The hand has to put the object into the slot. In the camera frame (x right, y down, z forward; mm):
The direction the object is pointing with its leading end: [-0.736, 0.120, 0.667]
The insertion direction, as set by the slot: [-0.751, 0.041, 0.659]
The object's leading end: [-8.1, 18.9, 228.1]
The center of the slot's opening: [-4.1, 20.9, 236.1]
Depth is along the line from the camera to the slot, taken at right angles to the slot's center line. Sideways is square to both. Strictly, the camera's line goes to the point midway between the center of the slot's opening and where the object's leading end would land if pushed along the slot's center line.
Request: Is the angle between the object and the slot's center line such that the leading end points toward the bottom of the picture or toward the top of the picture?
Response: down

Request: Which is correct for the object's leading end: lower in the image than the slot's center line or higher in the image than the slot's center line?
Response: higher

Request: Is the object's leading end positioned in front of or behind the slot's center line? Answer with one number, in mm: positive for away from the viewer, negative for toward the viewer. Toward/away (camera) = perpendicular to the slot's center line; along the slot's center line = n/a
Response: -9

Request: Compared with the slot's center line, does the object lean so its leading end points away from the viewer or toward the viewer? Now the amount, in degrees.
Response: 1 degree away
